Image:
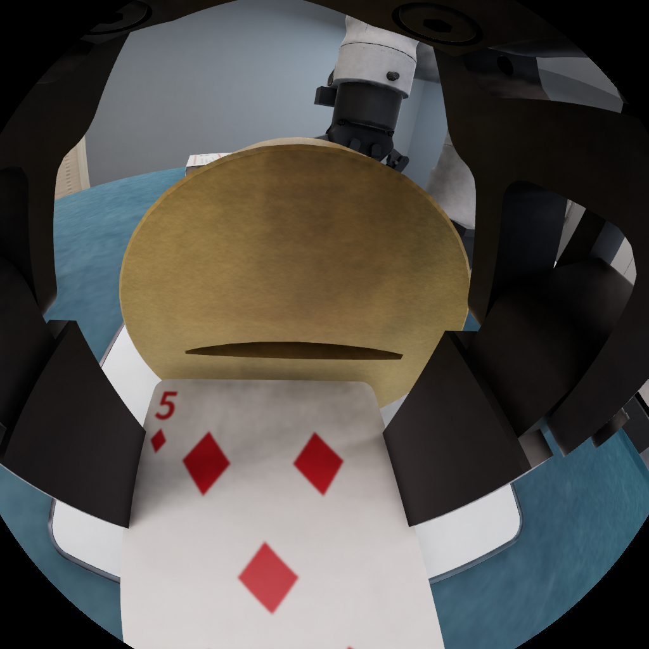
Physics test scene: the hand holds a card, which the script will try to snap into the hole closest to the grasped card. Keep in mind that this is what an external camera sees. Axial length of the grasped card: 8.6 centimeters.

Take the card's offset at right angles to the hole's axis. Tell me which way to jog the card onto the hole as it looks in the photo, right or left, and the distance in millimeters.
Right, 8 millimeters

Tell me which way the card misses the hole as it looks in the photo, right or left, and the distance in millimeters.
Left, 8 millimeters

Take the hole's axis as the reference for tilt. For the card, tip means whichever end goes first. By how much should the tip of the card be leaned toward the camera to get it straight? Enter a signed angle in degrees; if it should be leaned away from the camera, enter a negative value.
3°

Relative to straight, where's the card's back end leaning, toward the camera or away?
It's leaning toward the camera.

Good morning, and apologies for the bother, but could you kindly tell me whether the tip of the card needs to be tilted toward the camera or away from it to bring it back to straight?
Toward

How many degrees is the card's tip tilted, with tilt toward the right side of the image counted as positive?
-2°

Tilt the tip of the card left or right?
Right

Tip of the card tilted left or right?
Left

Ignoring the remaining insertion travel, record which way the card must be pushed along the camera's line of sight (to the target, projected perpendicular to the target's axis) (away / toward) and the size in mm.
Toward, 3 mm
